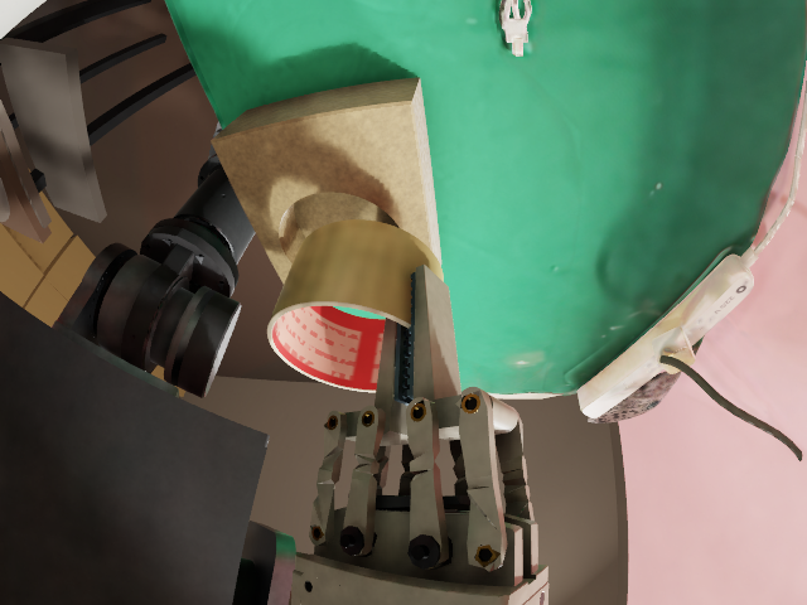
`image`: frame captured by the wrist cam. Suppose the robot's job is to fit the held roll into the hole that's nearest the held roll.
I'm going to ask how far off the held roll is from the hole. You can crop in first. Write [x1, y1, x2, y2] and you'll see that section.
[190, 110, 550, 470]
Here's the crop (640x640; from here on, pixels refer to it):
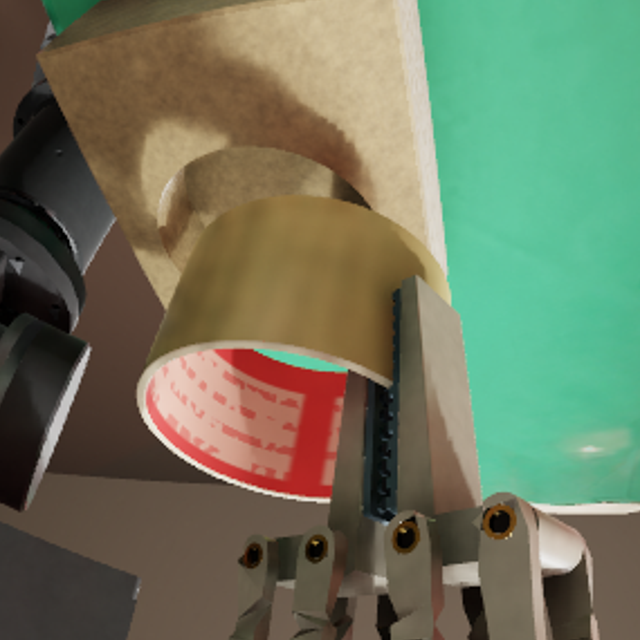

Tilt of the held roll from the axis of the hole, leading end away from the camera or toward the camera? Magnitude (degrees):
Toward, 1°

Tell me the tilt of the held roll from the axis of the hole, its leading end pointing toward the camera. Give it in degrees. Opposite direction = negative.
1

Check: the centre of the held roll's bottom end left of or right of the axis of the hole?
Right

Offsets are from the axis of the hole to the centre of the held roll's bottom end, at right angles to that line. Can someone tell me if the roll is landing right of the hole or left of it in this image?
It's landing right of it.

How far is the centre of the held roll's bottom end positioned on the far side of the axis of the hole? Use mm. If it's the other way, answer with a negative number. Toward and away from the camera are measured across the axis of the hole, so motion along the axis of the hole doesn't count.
-15.5
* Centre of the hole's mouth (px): [268, 245]
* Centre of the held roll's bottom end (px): [317, 298]
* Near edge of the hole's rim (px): [292, 152]
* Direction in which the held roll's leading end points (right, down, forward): [0.11, -0.78, 0.61]
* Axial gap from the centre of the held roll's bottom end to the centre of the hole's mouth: 31.5 mm
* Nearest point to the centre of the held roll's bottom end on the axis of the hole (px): [245, 310]
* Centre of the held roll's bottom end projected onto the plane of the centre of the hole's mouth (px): [334, 231]
